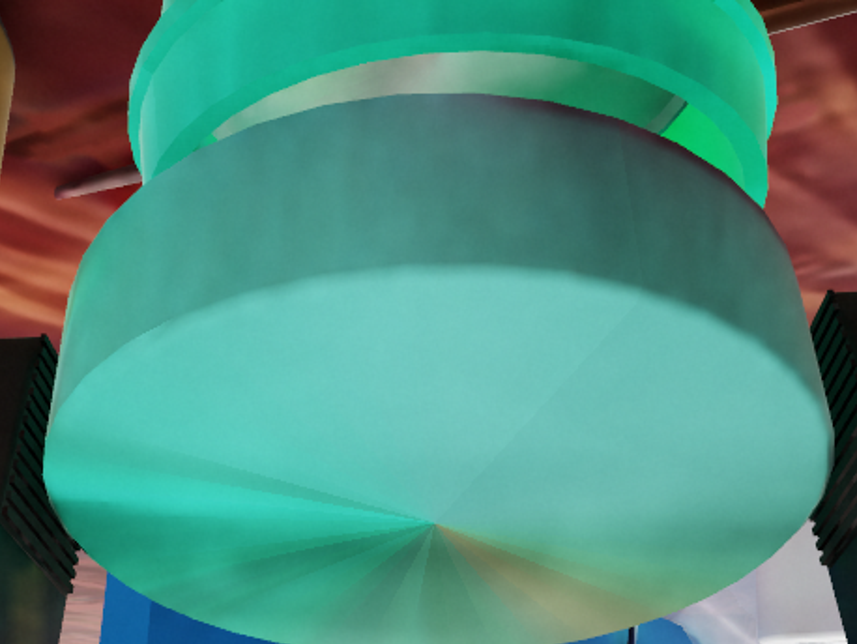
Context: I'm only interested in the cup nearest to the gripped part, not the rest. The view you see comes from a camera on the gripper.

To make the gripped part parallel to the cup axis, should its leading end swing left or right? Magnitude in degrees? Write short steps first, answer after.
Leading end at (429, 375)
10 mm back along its center line: (432, 467)
If it were straight, that would be at (432, 477)
The difference has a component of 0.5 px right
At about 11.27 px/mm, that's 0.5 / 11.27 = 0.0 mm
Its rear end leans asin(0.0 / 10) = 0° that way
Final answer: 0°

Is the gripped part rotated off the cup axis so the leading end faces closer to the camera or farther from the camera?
Farther
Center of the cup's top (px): (451, 239)
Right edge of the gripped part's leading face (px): (788, 359)
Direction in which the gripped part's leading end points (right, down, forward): [0.00, -0.80, 0.59]
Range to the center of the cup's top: 10.3 cm
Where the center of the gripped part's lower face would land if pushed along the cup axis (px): (424, 242)
